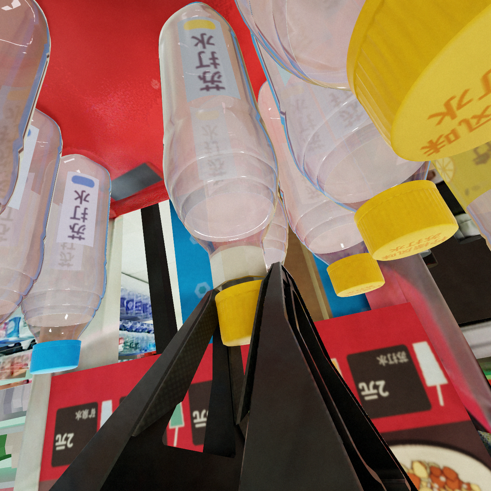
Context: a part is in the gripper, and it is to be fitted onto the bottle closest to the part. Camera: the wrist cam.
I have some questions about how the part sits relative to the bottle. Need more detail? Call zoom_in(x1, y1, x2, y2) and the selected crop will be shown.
zoom_in(190, 210, 330, 350)
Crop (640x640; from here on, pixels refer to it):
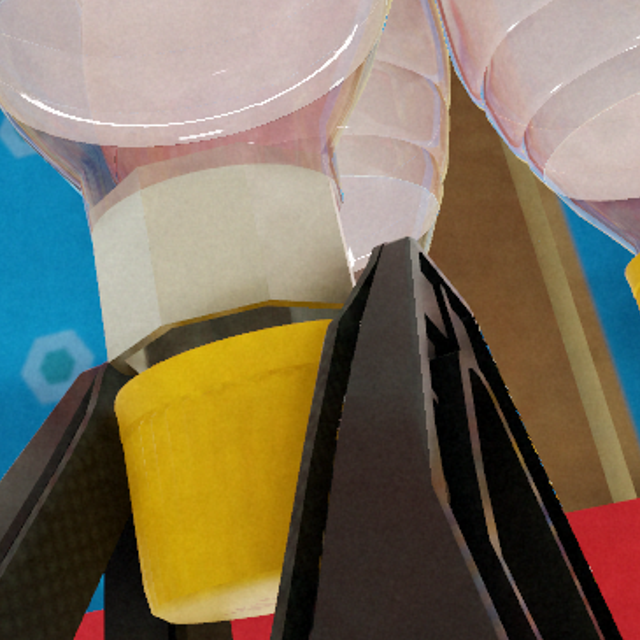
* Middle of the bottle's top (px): (242, 347)
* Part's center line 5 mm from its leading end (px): (292, 430)
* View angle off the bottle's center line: 74 deg
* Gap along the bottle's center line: 4.4 mm
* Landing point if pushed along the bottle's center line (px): (272, 333)
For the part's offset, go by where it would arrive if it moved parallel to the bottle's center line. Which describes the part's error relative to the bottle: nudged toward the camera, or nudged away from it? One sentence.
It's nudged toward the camera.
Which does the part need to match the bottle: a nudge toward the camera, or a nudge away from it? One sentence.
It needs a nudge away from the camera.
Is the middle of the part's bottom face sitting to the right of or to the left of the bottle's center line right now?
Right
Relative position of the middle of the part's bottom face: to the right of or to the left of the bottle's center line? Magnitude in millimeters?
Right, 3.2 mm
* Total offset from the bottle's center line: 4.1 mm
